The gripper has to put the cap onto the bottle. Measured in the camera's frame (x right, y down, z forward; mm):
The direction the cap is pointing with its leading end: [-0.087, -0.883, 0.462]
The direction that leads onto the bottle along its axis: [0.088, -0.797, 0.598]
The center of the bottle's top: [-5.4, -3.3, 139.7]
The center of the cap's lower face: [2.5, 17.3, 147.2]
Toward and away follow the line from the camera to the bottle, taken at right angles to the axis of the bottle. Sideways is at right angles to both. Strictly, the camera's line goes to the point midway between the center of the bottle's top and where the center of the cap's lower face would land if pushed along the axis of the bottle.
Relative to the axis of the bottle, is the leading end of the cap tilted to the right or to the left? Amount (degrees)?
10.6° left
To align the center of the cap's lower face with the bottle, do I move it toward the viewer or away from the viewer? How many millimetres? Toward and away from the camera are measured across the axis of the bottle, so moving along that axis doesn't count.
17.7 mm toward
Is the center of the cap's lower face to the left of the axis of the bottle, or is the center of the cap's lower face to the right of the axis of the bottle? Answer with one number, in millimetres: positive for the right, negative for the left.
10.2
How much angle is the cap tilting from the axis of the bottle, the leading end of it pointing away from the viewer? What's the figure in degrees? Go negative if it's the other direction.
-8.7
